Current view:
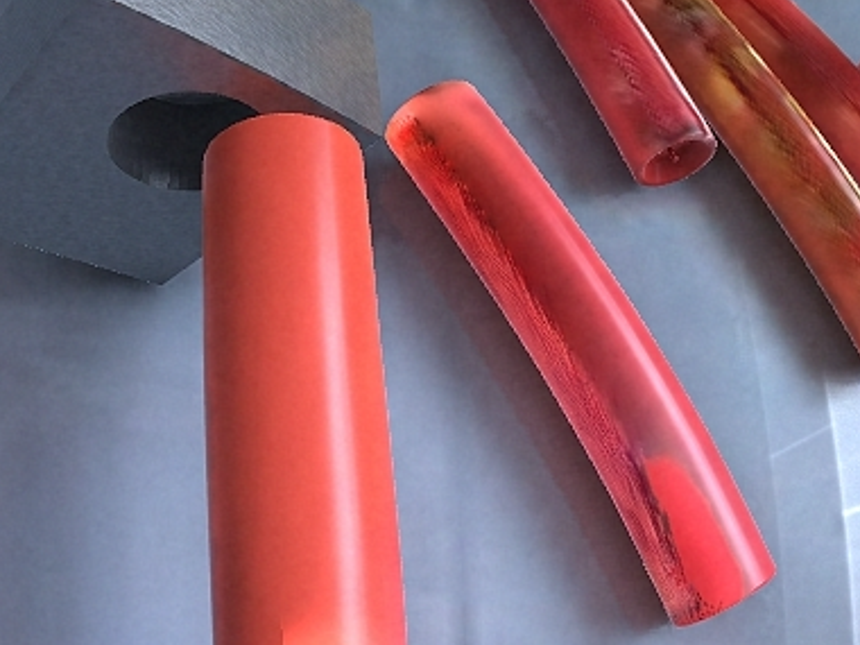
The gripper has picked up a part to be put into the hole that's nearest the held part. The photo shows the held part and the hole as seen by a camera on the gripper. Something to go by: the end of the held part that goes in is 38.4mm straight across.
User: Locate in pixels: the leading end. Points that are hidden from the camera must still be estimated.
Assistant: [282, 160]
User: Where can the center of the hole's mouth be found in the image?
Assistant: [190, 144]
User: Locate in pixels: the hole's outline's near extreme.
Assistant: [186, 90]
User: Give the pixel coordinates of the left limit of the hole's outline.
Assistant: [106, 147]
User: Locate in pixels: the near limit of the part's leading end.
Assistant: [287, 110]
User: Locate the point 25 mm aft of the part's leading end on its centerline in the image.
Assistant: [285, 246]
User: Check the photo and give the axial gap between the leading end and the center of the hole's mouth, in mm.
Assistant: 12.3
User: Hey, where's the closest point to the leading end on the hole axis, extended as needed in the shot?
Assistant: [188, 182]
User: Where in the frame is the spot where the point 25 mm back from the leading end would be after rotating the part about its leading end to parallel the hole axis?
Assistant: [284, 246]
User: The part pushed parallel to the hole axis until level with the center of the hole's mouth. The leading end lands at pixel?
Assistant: [282, 122]
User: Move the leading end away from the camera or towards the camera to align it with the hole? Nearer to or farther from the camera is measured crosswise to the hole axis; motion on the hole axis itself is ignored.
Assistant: Away
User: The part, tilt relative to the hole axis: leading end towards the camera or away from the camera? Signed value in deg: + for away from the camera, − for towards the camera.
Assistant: 0
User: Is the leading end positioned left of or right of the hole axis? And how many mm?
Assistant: 23.0 mm right
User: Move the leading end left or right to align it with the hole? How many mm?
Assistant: 23.0 mm left
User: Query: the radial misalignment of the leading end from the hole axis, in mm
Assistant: 24.8
